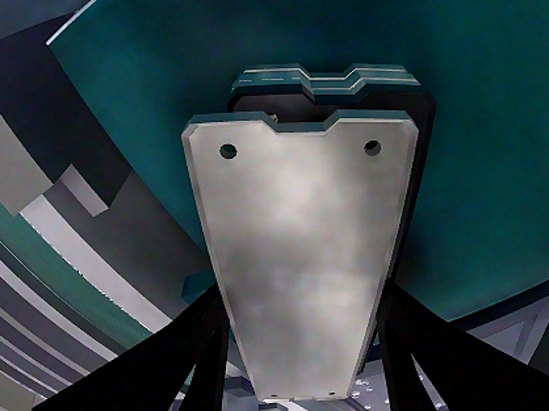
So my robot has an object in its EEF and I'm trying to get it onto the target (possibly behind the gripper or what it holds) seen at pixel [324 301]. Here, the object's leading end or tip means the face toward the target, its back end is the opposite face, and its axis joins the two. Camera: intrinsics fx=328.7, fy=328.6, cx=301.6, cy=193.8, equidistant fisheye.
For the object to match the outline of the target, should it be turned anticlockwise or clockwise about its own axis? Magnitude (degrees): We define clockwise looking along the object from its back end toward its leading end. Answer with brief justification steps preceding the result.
Across its leading end, its midline runs from [234, 324] to [369, 320]
Matched to the target, that would run from [234, 324] to [369, 319]
So it's rolled about 0°
Answer: 0°
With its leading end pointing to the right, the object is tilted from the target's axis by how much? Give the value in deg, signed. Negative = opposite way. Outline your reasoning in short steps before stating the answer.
Leading end at [302, 324]
10 mm back along its center line: [303, 347]
If it were straight, that would be at [303, 347]
The difference has a component of 0.3 px to the left
At about 2.78 px/mm, that's 0.3 / 2.78 = 0.1 mm
Its back end leans asin(0.1 / 10) = 1° that way, so its leading end points to the right
Answer: 1
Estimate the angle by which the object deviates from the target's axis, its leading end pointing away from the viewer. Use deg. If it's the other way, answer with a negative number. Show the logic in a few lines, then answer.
If it were straight, the object would be seen about 60° from end-on
It's seen about 59° from end-on
Its back end leans 60 - 59 = 1° toward the viewer, so its leading end points away from the viewer
Answer: 1
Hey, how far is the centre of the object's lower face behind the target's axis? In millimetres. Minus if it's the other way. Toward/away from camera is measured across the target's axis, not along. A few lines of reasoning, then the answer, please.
Leading end at [302, 324], target at [324, 301]
Gap along the axis ≈ 8.6 mm
Pushed straight on, it lands at [301, 305]
Its miss has a component of 2.7 px away from the viewer
Scale that way ≈ 1.4 px/mm
Offset = 2.7 / 1.4 = 1.9 mm
Answer: 1.9
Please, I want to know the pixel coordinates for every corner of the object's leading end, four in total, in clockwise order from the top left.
[183, 115], [415, 111], [347, 392], [258, 395]
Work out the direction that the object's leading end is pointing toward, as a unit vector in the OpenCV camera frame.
[-0.04, -0.59, 0.81]
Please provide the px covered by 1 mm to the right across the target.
2.6
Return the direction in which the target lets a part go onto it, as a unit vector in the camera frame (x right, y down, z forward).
[-0.05, -0.60, 0.80]
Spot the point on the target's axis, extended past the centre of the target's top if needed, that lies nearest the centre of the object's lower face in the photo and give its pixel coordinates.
[326, 319]
